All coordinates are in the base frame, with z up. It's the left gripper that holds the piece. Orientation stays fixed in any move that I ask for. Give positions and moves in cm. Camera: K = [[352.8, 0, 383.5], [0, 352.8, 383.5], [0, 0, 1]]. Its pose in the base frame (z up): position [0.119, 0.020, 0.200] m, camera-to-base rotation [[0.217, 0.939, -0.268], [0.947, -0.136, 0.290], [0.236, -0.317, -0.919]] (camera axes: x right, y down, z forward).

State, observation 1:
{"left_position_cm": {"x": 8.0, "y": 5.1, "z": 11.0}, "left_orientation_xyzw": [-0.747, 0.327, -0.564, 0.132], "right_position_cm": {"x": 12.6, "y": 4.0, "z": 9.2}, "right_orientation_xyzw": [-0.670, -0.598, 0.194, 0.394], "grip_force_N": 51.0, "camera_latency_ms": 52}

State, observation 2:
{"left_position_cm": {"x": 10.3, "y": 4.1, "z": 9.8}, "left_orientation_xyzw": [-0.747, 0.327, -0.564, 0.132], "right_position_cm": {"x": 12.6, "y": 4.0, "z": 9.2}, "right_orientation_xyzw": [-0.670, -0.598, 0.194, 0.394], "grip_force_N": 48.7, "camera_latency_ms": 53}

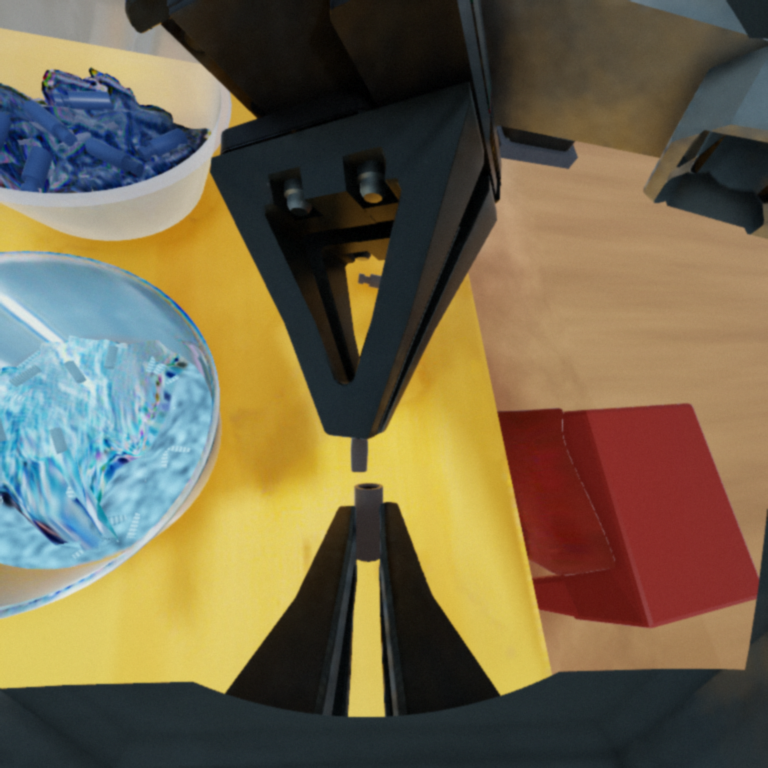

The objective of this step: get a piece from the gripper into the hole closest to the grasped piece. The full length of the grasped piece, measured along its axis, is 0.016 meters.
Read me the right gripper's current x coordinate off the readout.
12.6
